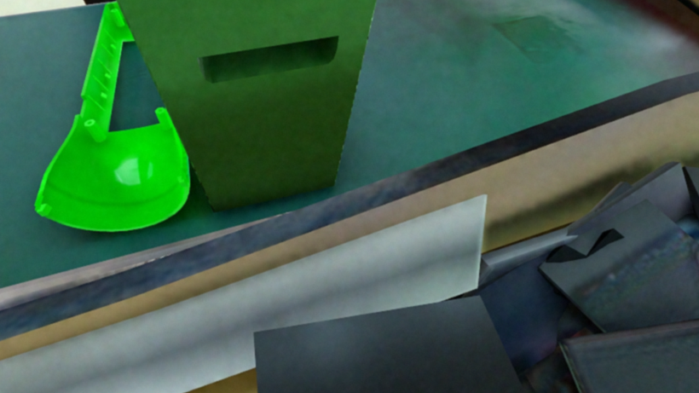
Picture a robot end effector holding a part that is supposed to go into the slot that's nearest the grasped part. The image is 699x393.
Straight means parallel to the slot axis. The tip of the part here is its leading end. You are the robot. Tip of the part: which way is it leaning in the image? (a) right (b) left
a
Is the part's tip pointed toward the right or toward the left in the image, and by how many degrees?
Toward the right, 6°
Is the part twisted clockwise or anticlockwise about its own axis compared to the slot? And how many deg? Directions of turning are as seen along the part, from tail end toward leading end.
2 degrees anticlockwise
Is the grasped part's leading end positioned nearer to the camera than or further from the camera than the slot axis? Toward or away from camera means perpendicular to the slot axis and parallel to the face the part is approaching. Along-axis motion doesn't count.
Nearer
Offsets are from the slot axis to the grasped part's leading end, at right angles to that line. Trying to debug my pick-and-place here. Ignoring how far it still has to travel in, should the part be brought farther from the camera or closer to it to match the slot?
Farther
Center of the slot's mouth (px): (270, 60)
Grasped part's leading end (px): (366, 315)
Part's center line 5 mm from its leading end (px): (377, 357)
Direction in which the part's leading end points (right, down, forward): [-0.14, -0.82, 0.55]
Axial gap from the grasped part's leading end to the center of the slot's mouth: 62.7 mm
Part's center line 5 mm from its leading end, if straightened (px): (381, 356)
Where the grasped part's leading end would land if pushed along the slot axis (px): (269, 50)
